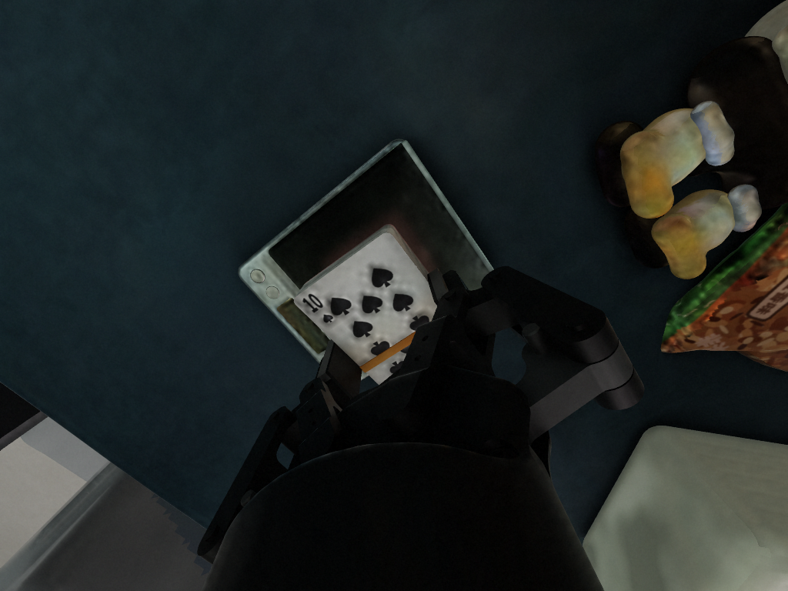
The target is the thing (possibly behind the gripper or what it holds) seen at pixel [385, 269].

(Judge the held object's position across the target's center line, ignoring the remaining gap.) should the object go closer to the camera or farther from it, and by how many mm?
closer to the camera, 19 mm
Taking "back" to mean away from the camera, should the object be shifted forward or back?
forward
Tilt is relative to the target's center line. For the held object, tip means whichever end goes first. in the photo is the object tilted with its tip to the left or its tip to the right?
left
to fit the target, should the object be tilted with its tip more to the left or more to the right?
right
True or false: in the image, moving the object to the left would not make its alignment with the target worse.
True
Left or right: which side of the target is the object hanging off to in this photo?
right
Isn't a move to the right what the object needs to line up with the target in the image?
No
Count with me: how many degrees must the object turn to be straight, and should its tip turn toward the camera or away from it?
8 degrees, away from the camera.
